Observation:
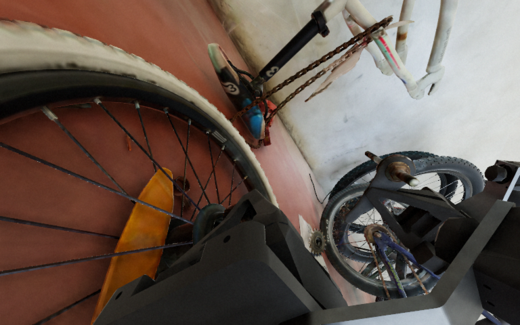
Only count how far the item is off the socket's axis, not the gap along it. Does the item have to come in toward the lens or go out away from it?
in
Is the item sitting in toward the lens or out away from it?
out
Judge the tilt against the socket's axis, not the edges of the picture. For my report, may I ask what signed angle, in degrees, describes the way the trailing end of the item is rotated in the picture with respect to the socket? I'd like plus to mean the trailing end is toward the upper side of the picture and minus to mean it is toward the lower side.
-3°
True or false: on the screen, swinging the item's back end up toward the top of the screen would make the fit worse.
False
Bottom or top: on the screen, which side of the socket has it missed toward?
top
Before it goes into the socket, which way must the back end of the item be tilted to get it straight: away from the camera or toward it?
The back end must be tilted 9° away from the camera.
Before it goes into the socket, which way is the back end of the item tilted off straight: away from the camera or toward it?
The back end is tilted 9° toward the camera.
